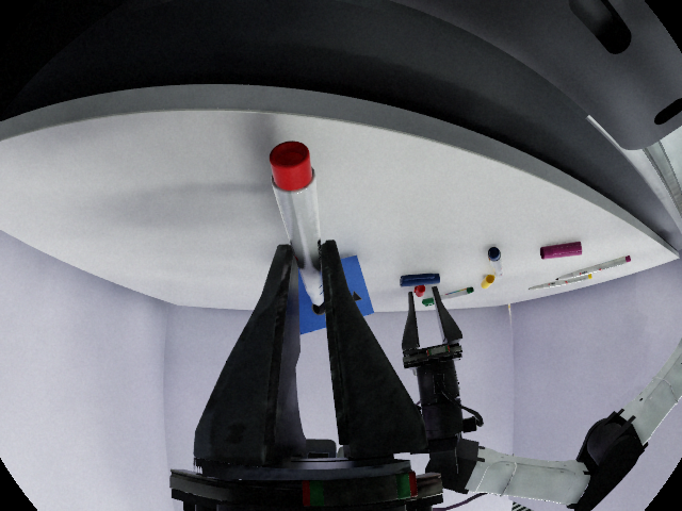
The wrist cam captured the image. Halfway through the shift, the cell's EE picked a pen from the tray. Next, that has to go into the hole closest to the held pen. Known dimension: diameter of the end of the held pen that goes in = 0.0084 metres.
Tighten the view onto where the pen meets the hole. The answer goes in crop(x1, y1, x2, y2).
crop(260, 250, 370, 360)
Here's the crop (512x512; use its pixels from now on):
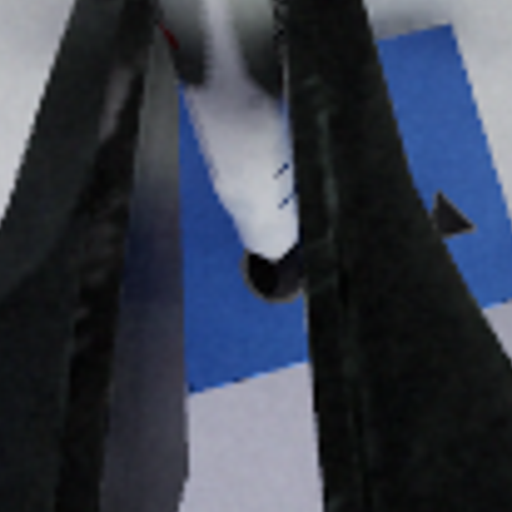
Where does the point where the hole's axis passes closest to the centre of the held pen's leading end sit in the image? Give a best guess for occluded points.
[280, 265]
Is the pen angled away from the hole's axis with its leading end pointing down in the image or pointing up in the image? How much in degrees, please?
down, 8 degrees
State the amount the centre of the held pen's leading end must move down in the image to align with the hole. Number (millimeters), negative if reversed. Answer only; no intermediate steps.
1.5
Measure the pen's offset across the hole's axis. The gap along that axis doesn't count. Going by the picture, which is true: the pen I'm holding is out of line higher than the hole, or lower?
higher
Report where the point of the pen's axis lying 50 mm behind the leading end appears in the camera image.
[251, 144]
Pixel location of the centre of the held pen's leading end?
[275, 255]
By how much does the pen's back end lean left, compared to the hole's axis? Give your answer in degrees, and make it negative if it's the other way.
13
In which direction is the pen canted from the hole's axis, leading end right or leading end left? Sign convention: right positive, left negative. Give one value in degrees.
13
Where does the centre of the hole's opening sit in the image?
[277, 267]
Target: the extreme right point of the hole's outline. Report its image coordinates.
[307, 268]
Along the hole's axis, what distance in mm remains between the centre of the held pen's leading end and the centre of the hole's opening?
Unclear from nearly end-on: about 0 to 19 mm. A look from the side would help.
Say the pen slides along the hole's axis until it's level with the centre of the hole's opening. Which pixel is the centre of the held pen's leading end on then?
[271, 257]
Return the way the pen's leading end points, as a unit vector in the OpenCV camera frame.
[-0.02, 0.41, 0.91]
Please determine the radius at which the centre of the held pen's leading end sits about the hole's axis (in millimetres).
1.7 mm
